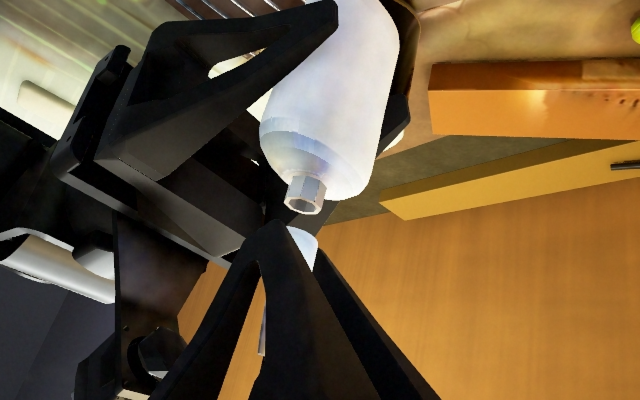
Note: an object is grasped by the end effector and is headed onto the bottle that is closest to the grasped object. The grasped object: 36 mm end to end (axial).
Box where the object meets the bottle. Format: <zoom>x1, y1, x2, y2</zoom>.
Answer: <zoom>150, 160, 380, 390</zoom>
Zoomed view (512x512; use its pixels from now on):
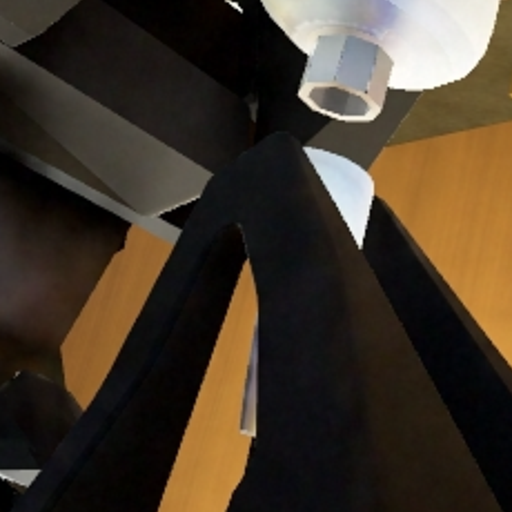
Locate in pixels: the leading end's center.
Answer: (316, 177)
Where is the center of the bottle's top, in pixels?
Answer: (338, 102)
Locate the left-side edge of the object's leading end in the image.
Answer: (258, 162)
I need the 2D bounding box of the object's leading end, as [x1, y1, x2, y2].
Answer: [258, 146, 374, 205]
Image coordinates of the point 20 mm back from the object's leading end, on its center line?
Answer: (280, 313)
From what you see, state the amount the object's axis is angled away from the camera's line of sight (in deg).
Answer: 63
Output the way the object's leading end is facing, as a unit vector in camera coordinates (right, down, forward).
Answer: [0.20, -0.82, 0.53]
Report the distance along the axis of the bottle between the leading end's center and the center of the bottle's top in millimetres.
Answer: 11.6 mm
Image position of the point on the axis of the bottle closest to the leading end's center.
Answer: (316, 176)
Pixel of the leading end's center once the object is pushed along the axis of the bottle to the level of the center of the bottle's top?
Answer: (338, 103)
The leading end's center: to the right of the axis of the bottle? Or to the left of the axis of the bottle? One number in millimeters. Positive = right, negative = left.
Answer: 0.0
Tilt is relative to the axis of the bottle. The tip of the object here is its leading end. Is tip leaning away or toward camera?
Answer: away
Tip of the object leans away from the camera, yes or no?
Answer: Yes
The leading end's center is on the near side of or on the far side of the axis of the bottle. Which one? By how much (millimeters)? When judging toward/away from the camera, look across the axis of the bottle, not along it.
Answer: 0.6 mm to the far side
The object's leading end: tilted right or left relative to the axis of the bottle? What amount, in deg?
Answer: 2 deg left
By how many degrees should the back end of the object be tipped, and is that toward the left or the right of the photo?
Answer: 2°, toward the left.
